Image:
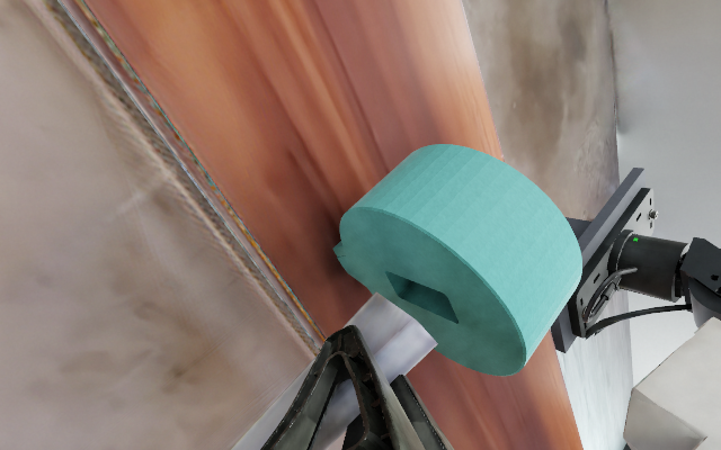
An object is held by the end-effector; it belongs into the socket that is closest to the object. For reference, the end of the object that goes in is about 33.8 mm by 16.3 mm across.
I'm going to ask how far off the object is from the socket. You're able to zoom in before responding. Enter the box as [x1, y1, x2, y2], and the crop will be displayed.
[310, 250, 500, 440]
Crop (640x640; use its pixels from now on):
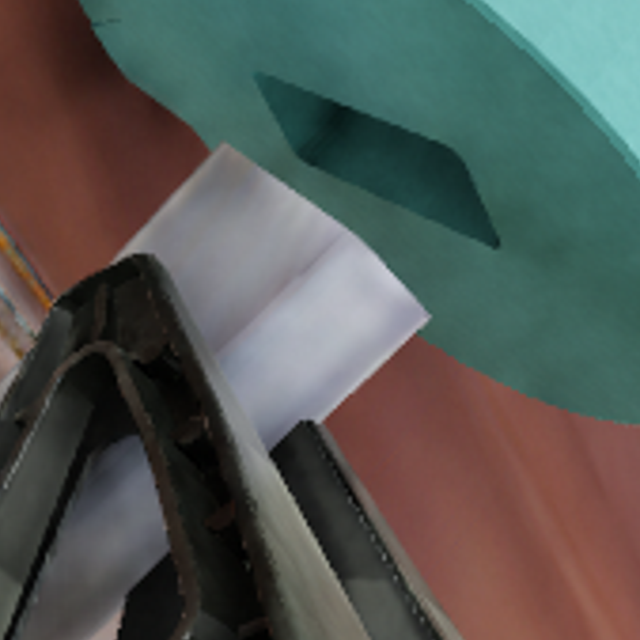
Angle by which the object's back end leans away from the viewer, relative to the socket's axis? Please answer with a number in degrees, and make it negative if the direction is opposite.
13
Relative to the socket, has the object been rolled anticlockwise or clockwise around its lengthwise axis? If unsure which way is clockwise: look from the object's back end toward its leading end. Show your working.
Across its leading end, its midline runs from [282, 182] to [356, 262]
Matched to the socket, that would run from [288, 187] to [349, 258]
So it's rolled about 9° anticlockwise
So: anticlockwise
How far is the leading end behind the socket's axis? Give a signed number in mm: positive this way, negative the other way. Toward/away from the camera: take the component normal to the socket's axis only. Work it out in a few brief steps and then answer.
Leading end at [319, 223], socket at [369, 155]
Gap along the axis ≈ 12.0 mm
Pushed straight in, it lands at [380, 154]
Its miss has a component of 7.6 px toward the viewer
Scale that way ≈ 3.02 px/mm
Offset = 7.6 / 3.02 = 2.5 mm
So: -2.5
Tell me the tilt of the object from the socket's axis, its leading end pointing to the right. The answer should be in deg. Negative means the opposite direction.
1
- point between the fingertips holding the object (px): [175, 332]
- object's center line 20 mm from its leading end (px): [207, 349]
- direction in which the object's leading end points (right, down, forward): [0.69, -0.70, 0.18]
